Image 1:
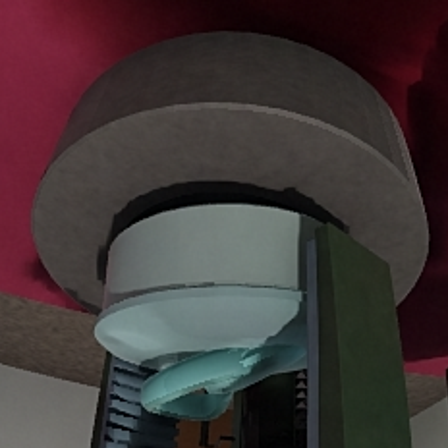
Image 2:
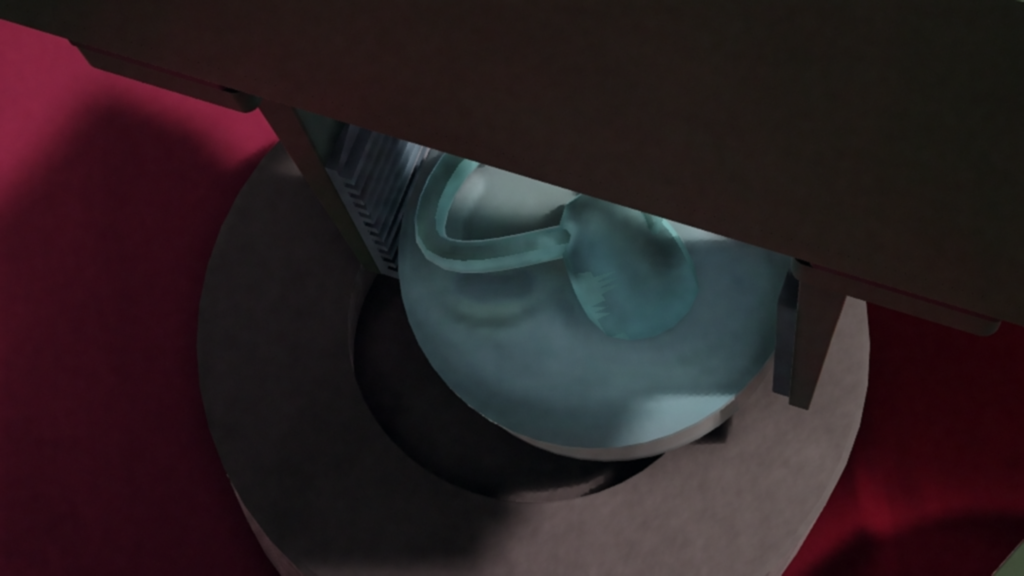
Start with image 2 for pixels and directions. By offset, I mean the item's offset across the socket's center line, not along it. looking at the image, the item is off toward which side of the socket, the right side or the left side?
the right side

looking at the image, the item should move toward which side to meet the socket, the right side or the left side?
the left side

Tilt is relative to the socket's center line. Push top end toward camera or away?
away

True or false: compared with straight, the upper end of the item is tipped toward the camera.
True

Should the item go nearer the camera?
Yes

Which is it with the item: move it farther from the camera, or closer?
Move it closer to the camera, 5.9 mm.

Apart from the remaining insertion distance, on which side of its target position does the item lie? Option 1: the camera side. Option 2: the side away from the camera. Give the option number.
2

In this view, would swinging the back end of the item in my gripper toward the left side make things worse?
Yes
